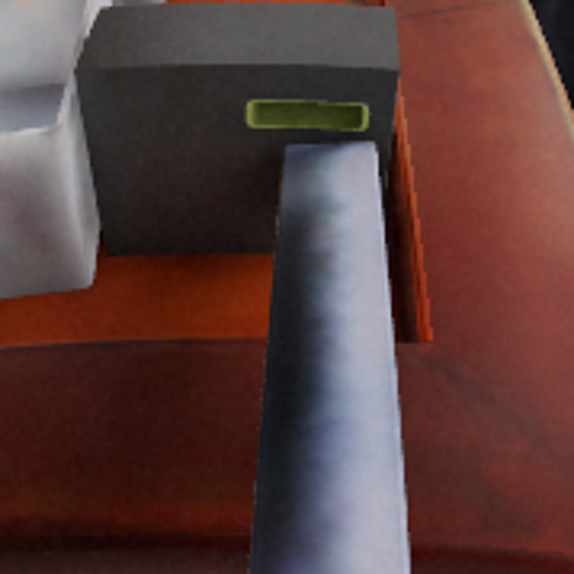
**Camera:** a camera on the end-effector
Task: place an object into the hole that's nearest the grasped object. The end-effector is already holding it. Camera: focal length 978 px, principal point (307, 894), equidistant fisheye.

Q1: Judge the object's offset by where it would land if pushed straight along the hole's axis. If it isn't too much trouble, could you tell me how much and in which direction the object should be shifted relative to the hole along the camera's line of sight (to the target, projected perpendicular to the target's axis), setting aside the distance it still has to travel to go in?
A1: 8.7 mm toward the camera
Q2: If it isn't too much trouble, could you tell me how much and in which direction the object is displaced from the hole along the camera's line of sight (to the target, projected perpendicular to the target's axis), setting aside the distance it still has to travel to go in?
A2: 8.7 mm away from the camera
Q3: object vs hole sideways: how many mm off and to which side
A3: 5.1 mm, right
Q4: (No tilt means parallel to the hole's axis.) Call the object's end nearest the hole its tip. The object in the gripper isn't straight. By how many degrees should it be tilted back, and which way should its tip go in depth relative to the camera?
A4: 11°, tip toward the camera
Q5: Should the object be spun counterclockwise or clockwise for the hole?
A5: Clockwise
